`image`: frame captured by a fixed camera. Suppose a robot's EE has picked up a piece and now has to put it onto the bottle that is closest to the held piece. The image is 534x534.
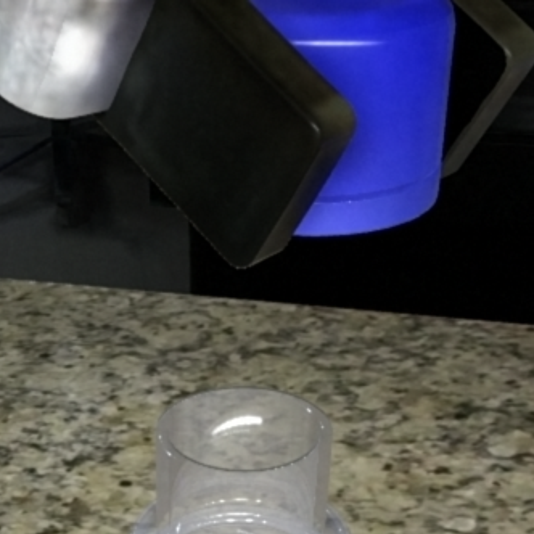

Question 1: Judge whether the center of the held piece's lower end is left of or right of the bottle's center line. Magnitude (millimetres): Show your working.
Bottom at (312, 192), bottle at (243, 429)
Gap along the axis ≈ 33.5 mm
Pushed straight on, it lands at (298, 424)
Its miss has a component of 54.6 px right
Scale that way ≈ 7.05 px/mm
Offset = 54.6 / 7.05 = 7.7 mm
=> 7.7 mm right
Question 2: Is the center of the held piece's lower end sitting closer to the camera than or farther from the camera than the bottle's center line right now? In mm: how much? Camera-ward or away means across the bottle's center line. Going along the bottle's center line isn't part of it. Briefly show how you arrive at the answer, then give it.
Bottom at (312, 192), bottle at (243, 429)
Gap along the axis ≈ 33.5 mm
Pushed straight on, it lands at (298, 424)
Its miss has a component of 6.2 px farther from the camera
Scale that way ≈ 3.57 px/mm
Offset = 6.2 / 3.57 = 1.7 mm
=> 1.7 mm farther
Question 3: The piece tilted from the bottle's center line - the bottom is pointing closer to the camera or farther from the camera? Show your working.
If it were straight, the piece would be seen about 70° from end-on
It's seen about 71° from end-on
Its back end leans 71 - 70 = 1° farther from the camera, so its bottom points closer to the camera
=> Closer
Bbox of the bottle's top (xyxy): [155, 386, 333, 476]
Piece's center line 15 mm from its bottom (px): (320, 67)
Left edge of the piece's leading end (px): (190, 192)
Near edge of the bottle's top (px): (239, 477)
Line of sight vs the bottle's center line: 60°
